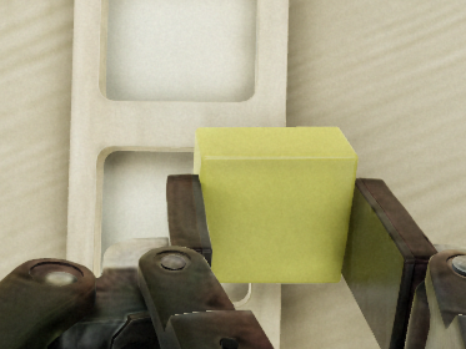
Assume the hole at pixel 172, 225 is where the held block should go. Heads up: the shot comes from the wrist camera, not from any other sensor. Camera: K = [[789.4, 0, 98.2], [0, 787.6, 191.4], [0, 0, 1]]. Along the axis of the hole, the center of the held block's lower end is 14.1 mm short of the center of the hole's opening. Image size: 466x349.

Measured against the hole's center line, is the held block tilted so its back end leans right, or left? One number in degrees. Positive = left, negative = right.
-6
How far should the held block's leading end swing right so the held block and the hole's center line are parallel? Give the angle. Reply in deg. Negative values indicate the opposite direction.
+6
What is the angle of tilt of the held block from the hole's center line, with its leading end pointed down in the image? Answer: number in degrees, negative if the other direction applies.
-28
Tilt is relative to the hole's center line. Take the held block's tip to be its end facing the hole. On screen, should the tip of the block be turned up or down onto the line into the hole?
down
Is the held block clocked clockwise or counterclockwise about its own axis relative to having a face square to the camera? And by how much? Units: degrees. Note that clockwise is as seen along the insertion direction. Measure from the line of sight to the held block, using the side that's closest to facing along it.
22° clockwise
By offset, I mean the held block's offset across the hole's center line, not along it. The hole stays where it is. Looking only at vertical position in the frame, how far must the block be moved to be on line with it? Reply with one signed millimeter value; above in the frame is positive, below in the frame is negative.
-8.5 mm
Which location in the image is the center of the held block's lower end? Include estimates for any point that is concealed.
(261, 188)
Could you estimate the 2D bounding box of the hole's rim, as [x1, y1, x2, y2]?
[91, 145, 255, 308]
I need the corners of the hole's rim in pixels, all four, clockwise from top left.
(97, 145), (255, 149), (250, 308), (91, 300)
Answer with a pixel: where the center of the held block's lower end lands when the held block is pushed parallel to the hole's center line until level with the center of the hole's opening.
(258, 191)
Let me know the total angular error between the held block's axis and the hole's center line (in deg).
29
